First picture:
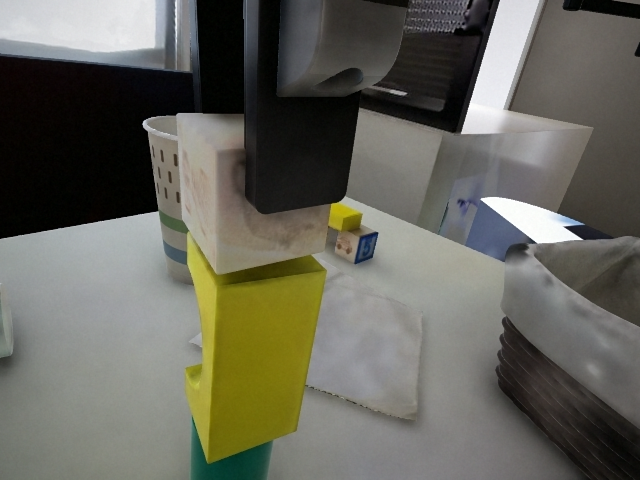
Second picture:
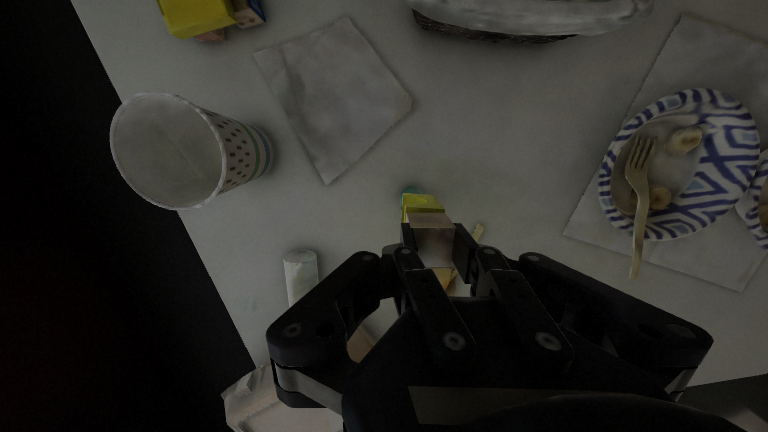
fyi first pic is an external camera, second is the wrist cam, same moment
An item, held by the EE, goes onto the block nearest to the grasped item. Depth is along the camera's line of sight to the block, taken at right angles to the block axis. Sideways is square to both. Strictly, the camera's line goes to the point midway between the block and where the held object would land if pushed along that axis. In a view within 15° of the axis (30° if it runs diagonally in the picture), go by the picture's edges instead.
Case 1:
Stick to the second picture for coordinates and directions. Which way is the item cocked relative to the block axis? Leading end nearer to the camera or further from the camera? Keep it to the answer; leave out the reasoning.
Nearer
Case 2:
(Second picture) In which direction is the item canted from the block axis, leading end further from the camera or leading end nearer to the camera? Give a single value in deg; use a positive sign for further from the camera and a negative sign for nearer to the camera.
-5.1
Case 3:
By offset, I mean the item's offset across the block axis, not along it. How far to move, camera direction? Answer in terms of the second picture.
2 mm toward the camera.
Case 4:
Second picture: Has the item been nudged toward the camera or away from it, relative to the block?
Away from it
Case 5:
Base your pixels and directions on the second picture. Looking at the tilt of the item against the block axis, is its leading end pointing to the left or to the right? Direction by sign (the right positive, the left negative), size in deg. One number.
-1.4
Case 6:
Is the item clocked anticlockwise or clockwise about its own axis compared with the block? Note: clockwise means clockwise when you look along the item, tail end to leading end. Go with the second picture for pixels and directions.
Anticlockwise
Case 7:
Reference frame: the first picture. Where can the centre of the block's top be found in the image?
(255, 250)
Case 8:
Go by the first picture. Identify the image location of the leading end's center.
(251, 235)
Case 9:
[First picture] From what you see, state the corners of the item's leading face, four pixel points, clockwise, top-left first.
(181, 219), (276, 206), (325, 252), (216, 276)
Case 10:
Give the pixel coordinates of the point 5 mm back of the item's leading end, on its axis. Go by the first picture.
(252, 218)
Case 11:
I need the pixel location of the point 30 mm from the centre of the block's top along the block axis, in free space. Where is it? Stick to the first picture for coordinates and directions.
(266, 138)
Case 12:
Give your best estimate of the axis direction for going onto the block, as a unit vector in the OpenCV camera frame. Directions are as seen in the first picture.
[-0.16, 0.90, 0.41]
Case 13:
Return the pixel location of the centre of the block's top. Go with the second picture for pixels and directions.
(423, 226)
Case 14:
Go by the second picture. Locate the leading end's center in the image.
(424, 230)
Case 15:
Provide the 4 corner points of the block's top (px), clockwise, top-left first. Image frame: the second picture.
(405, 206), (445, 209), (441, 246), (402, 243)
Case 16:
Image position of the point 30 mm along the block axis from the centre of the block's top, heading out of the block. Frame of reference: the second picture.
(429, 241)
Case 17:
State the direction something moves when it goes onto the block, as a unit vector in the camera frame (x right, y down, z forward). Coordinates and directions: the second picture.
[0.04, -0.26, 0.96]
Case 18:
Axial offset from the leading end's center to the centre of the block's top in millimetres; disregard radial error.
5 mm
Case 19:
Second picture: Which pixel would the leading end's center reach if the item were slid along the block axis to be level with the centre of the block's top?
(423, 228)
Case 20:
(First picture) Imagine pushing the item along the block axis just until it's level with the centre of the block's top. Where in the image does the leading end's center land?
(250, 251)
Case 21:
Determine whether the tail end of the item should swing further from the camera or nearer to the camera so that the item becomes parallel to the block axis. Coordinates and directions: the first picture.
Further
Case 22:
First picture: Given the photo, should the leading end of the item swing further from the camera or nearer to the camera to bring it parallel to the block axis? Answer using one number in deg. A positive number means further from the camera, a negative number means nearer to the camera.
-4.7
